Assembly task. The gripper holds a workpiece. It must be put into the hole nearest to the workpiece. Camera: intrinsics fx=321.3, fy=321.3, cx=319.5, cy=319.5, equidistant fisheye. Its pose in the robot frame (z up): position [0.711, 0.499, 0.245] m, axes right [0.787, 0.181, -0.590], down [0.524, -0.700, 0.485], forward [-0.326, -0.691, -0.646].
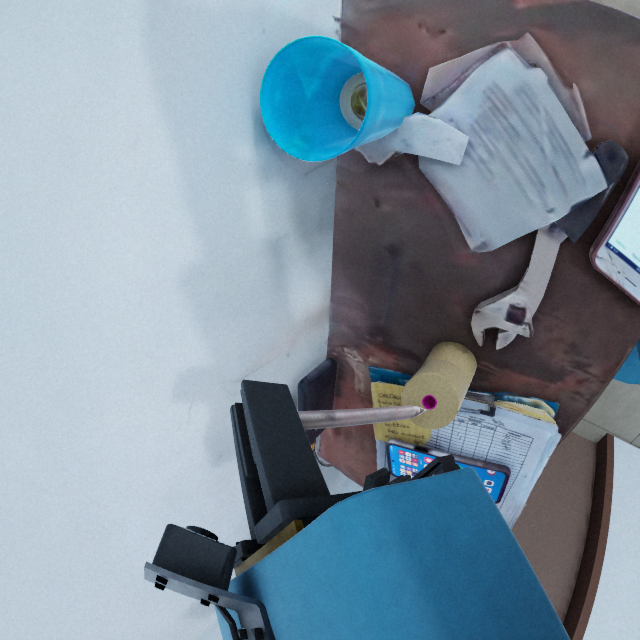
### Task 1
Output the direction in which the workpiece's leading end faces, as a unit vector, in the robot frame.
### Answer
[0.50, -0.37, -0.78]
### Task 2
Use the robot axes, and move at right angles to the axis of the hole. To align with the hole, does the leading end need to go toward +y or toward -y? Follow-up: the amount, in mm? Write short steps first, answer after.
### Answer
Move to the right ≈ -1.7 mm, along [0.88, 0.46, -0.09]
Move toward the bottom of the picture ≈ 0.7 mm, along [0.46, -0.81, 0.36]
y: -1.7 × 0.46 + 0.7 × -0.81 = -1.3 mm
So: 1.3 mm -y
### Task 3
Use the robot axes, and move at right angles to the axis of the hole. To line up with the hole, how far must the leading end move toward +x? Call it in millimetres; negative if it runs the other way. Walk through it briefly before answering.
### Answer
Move to the right ≈ -1.7 mm, along [0.88, 0.46, -0.09]
Move toward the bottom of the picture ≈ 0.7 mm, along [0.46, -0.81, 0.36]
x: -1.7 × 0.88 + 0.7 × 0.46 = -1.2 mm
So: -1.2
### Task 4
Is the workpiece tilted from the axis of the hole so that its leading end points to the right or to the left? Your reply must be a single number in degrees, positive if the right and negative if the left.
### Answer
20
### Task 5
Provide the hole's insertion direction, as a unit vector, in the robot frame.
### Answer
[0.09, -0.36, -0.93]
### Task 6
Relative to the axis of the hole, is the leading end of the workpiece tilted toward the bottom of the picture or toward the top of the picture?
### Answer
down
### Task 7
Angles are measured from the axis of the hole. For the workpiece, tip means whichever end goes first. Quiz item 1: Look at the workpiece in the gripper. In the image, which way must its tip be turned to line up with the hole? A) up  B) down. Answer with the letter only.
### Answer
A
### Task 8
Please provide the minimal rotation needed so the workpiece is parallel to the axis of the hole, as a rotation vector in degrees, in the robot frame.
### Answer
[3, 23, -9]
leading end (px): (425, 410)
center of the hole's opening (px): (429, 402)
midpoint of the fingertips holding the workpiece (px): (258, 398)
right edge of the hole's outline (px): (435, 403)
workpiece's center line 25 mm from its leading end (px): (406, 412)
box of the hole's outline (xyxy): [423, 396, 435, 408]
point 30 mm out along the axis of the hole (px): (418, 417)
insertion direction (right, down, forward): [0.55, -0.15, 0.82]
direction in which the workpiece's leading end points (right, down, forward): [0.79, 0.14, 0.59]
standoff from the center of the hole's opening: 16.7 mm
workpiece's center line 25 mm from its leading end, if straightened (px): (415, 424)
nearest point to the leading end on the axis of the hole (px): (423, 410)
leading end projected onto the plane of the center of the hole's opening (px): (431, 401)
